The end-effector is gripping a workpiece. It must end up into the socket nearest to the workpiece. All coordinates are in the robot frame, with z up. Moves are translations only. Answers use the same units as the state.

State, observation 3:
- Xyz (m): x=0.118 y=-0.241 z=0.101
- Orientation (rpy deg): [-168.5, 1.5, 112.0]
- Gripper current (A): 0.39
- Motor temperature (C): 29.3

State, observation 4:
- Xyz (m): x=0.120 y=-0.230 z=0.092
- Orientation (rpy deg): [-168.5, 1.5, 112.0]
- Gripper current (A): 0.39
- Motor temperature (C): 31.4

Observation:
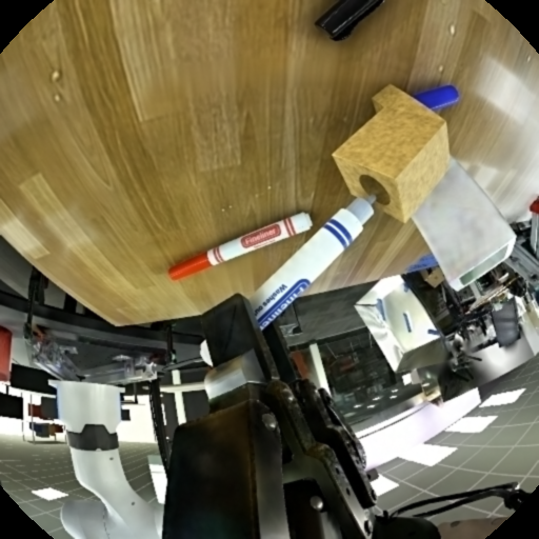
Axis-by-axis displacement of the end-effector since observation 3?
x=0.002 y=0.011 z=-0.009
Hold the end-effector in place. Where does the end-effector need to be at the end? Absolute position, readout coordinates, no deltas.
x=0.120 y=-0.230 z=0.092
